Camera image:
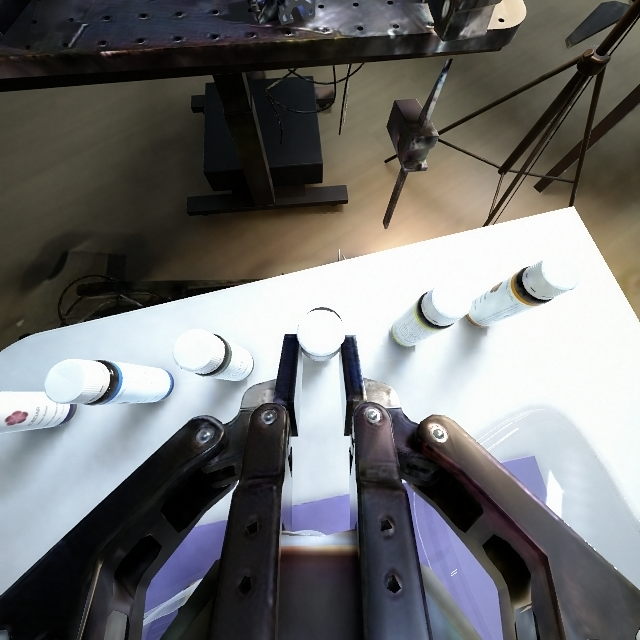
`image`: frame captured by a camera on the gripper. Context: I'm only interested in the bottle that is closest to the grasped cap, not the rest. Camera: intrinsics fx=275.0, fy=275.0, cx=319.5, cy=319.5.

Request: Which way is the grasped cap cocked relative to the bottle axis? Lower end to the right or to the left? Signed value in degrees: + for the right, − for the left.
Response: -1

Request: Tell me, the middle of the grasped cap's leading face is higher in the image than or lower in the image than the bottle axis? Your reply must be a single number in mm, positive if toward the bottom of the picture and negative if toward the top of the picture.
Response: 10.6

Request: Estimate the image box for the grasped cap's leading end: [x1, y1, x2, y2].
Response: [298, 317, 342, 361]

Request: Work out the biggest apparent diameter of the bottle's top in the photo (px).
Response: 31

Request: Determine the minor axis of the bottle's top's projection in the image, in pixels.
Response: 29

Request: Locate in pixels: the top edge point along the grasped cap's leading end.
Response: (320, 317)

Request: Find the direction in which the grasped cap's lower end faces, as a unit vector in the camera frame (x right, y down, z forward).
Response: [-0.01, 0.26, 0.97]

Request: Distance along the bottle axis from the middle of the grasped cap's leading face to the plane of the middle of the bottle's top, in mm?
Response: Unclear when looking along the axis: roughly 5 to 21 mm. A look from the side would settle it.

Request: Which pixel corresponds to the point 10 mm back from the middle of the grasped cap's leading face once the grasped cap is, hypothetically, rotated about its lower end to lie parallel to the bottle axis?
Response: (320, 334)

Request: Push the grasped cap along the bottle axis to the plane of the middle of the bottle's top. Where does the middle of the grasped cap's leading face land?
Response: (320, 343)
